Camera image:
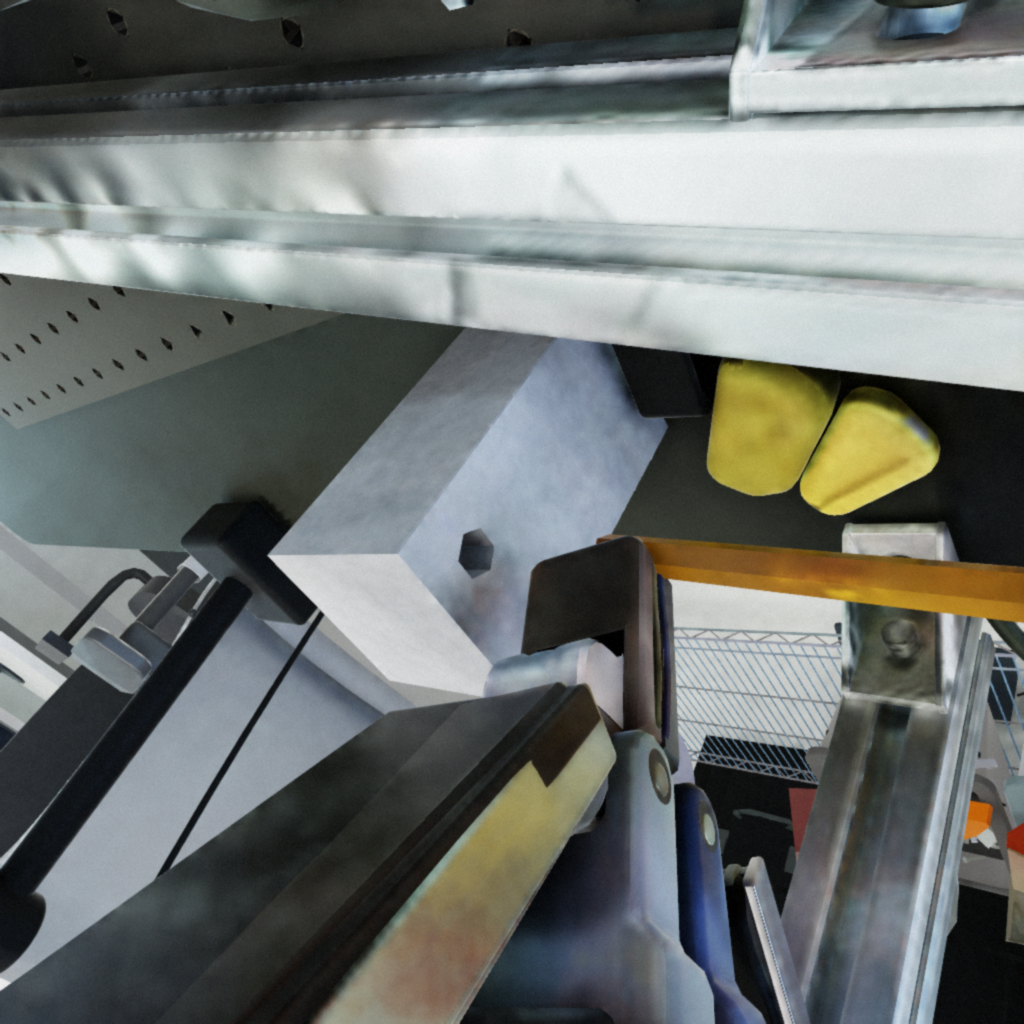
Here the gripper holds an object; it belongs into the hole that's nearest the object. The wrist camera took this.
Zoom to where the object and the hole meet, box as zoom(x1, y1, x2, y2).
zoom(340, 350, 770, 780)
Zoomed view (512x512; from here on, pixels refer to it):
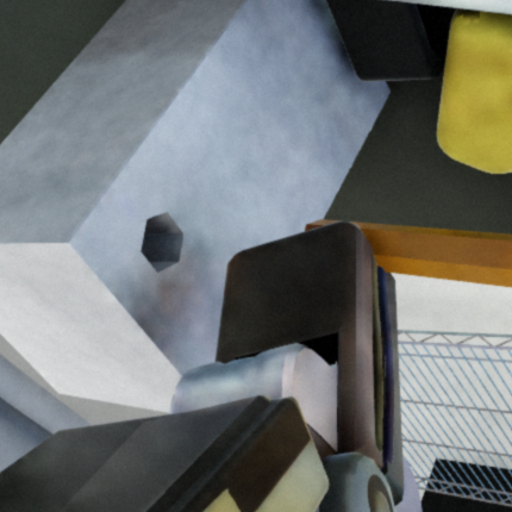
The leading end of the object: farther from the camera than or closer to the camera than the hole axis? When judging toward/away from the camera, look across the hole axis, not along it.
Farther
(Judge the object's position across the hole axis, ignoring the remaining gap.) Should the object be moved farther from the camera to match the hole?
No
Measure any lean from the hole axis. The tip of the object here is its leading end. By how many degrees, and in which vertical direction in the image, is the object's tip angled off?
5° up
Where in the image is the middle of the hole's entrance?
(162, 242)
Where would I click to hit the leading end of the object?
(312, 240)
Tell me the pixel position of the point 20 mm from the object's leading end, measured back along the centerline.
(424, 251)
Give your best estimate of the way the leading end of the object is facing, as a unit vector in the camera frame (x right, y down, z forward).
[-0.70, -0.04, 0.71]
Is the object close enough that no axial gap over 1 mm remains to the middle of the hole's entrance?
No
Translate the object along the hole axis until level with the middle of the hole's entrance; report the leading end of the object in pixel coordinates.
(181, 242)
